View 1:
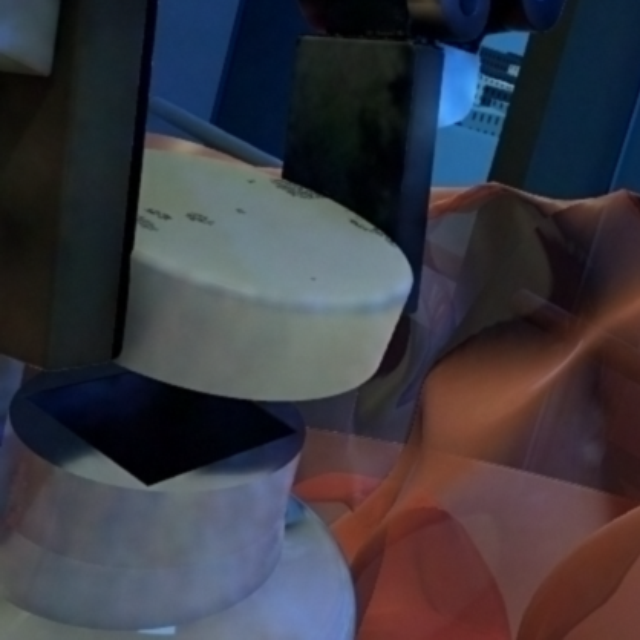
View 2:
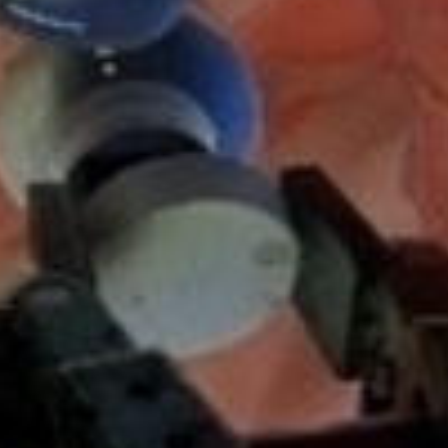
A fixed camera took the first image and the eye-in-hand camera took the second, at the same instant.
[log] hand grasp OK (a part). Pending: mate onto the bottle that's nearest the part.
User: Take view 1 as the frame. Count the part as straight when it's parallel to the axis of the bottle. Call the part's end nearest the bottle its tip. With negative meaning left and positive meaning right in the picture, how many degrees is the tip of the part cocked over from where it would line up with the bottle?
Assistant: -5°
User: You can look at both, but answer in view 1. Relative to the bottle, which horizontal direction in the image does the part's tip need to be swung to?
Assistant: Right
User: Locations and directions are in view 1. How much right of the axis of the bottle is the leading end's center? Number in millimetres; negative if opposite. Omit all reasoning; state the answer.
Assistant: 2
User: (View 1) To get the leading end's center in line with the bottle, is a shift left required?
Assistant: Yes
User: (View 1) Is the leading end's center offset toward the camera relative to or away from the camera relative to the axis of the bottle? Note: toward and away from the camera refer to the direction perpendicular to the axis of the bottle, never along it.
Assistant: Away
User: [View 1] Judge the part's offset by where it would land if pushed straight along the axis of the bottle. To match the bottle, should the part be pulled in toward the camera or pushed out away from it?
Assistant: Pulled in
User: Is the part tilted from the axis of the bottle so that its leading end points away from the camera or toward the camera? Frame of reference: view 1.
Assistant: Away
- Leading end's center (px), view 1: [220, 305]
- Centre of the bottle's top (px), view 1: [168, 414]
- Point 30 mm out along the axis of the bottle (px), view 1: [231, 167]
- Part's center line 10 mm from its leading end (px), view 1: [248, 228]
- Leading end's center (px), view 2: [176, 239]
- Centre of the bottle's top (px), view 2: [143, 199]
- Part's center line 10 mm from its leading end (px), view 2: [187, 281]
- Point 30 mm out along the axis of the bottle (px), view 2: [169, 310]
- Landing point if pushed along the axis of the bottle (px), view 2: [164, 195]
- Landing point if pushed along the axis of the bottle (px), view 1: [194, 404]
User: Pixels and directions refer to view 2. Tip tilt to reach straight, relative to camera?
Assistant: 6° away from the camera.
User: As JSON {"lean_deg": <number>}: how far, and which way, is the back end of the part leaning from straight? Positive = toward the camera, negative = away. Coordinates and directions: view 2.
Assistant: {"lean_deg": -6}
